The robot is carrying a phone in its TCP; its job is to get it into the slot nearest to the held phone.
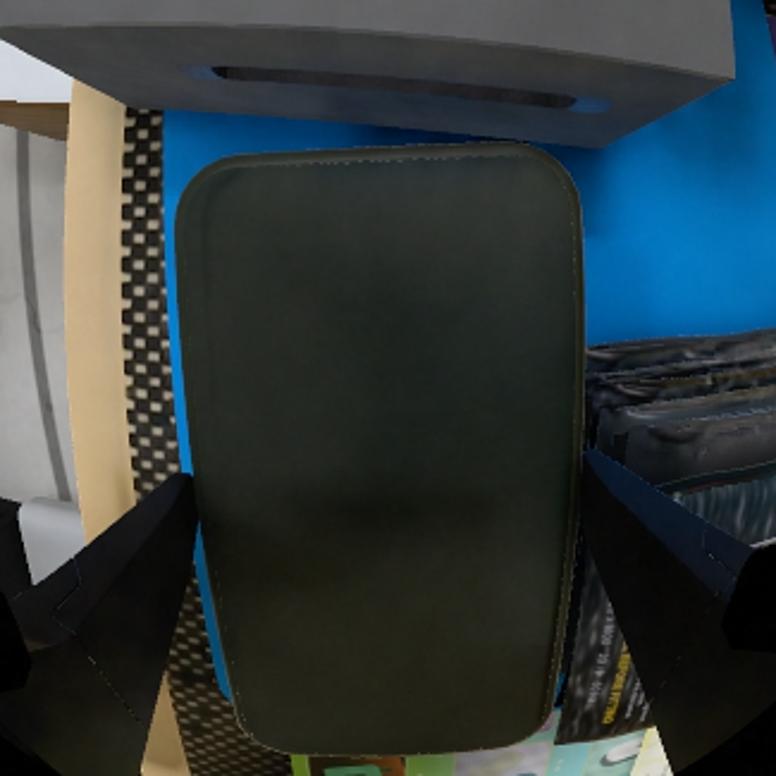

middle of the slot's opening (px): [392, 84]
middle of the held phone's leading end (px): [374, 148]
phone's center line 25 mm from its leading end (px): [379, 275]
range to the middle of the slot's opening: 12.8 cm
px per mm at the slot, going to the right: 4.5

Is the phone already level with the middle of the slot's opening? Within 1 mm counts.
no
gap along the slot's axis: 16.4 mm
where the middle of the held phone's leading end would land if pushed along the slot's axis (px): [382, 69]

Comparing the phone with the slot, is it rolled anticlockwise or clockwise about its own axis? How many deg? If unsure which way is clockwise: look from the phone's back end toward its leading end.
2 deg clockwise

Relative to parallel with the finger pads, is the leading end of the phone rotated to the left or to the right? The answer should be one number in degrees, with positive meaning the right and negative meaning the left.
1

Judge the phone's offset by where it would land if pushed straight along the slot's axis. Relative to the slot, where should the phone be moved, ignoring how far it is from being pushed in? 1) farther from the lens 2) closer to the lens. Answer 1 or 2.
1

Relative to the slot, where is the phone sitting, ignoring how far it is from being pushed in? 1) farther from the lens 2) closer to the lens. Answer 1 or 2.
2

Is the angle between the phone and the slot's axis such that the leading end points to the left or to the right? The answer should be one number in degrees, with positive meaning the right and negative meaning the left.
-8

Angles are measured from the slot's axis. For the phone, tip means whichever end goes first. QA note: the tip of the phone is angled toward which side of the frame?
Left
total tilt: 8 deg
